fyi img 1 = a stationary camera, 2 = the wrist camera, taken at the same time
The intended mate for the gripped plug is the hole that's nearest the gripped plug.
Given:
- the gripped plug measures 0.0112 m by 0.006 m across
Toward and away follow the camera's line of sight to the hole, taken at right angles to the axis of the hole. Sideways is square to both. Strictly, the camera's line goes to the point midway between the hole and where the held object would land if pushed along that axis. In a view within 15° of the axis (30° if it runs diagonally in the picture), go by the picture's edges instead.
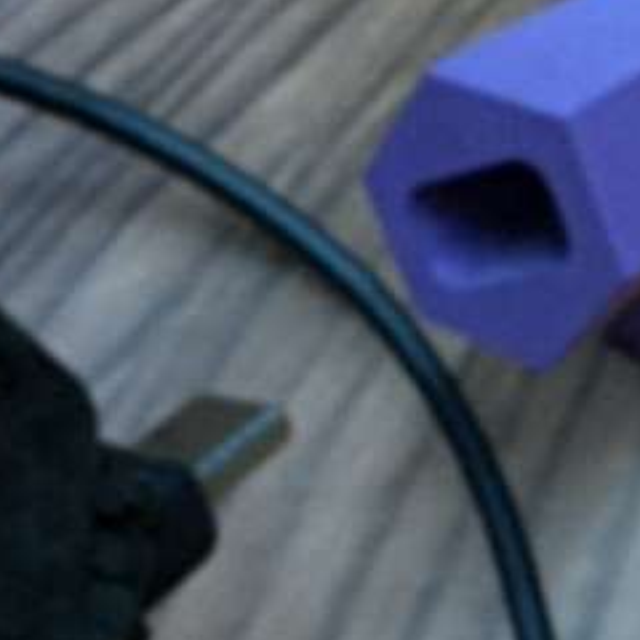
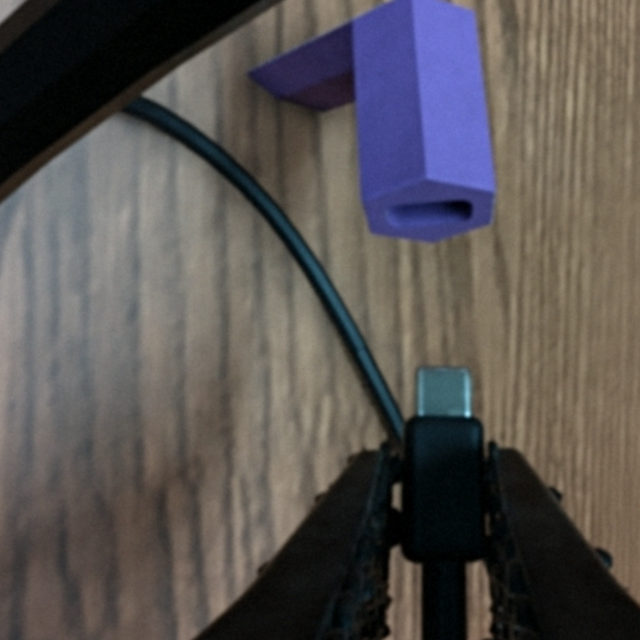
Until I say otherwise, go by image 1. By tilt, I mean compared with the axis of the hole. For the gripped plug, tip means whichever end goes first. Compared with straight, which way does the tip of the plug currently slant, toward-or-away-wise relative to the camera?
Toward the camera
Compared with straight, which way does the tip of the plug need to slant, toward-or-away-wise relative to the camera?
Away from the camera
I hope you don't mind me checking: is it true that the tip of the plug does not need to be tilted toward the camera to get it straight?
Yes
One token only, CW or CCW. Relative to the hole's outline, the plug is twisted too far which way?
CW
